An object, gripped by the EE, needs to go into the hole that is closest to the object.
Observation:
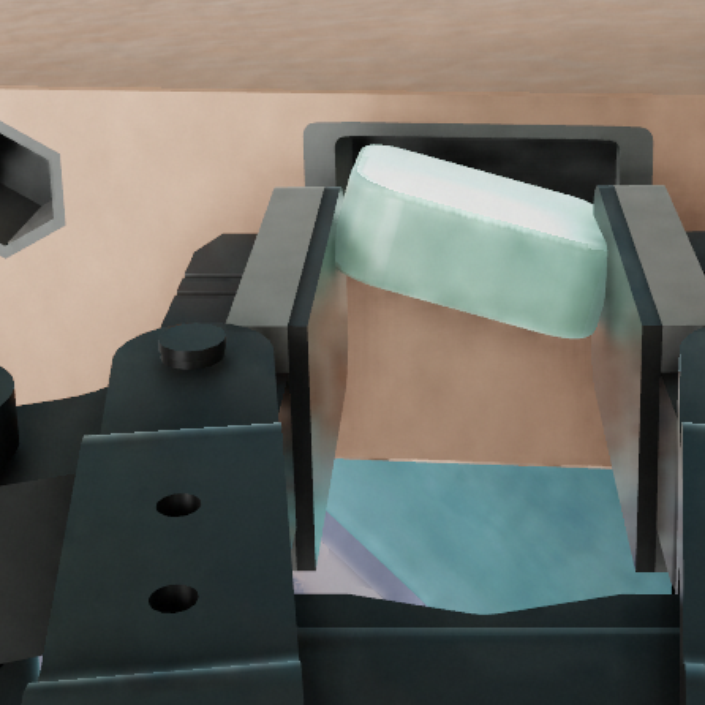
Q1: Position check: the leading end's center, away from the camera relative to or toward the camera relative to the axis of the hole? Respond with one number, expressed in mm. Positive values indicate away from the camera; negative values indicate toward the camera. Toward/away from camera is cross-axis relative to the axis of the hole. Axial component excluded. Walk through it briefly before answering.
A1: Leading end at (473, 215), hole at (476, 197)
Gap along the axis ≈ 3.8 mm
Pushed straight in, it lands at (475, 202)
Its miss has a component of 4.7 px away from the camera
Scale that way ≈ 8.58 px/mm
Offset = 4.7 / 8.58 = 0.5 mm
Answer: 0.5
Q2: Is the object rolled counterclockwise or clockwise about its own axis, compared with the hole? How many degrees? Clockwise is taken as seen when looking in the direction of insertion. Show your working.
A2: Across its leading end, its midline runs from (357, 182) to (589, 247)
Matched to the hole, that would run from (353, 214) to (594, 215)
So it's rolled about 16° clockwise
Answer: 16 degrees clockwise
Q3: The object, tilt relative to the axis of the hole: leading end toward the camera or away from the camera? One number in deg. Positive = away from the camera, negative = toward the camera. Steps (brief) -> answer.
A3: Leading end at (473, 215)
20 mm back along its center line: (474, 256)
If it were straight, that would be at (460, 289)
The difference has a component of 33.9 px toward the camera
At about 9.77 px/mm, that's 33.9 / 9.77 = 3.5 mm
Its rear end leans asin(3.5 / 20) = 10° that way, so its leading end points away from the camera
Answer: 10
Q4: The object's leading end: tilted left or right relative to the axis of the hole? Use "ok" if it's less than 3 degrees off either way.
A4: ok
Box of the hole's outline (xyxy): [334, 135, 620, 260]
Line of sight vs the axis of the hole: 20 degrees
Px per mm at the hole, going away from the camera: 8.6
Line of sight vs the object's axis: 11 degrees
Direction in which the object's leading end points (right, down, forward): [0.03, -0.11, 0.99]
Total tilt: 10 degrees
